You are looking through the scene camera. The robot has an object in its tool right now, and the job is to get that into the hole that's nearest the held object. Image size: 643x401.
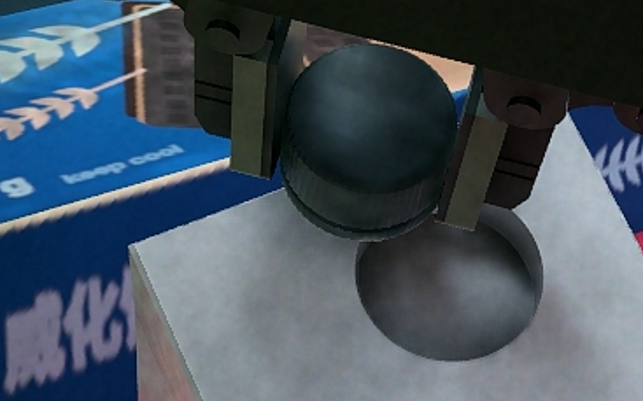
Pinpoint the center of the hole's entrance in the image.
(450, 272)
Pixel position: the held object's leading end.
(364, 167)
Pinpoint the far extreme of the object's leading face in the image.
(379, 96)
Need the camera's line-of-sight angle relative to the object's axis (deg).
29
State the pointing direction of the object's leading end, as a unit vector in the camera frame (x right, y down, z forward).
[-0.12, 0.43, 0.89]
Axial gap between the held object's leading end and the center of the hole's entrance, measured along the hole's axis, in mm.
10.9 mm
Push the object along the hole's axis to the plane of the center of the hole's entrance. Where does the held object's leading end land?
(359, 195)
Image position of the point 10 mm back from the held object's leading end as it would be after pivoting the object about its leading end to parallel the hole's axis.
(368, 140)
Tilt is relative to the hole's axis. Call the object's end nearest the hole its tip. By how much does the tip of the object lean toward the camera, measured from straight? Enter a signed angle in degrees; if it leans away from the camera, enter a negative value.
3°
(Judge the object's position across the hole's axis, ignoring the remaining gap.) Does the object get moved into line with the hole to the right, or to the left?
right
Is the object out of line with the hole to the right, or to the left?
left
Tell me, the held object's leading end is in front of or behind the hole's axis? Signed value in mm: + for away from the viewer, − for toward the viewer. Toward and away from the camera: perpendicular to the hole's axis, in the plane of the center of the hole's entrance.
10.7
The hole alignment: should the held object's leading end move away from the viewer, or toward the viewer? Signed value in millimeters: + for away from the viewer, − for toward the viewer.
-10.7
